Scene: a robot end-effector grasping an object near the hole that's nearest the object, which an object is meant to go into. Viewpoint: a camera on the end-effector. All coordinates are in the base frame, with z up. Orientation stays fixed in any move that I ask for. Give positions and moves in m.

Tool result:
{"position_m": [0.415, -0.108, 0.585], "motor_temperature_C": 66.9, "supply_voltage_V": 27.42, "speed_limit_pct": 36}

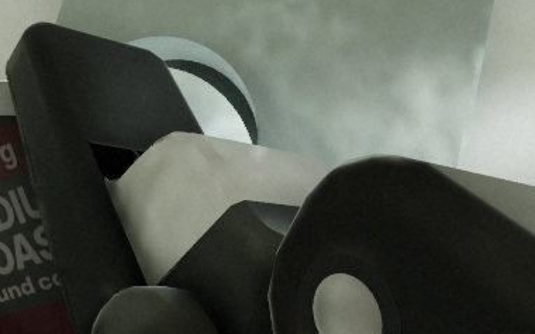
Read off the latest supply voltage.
27.42 V
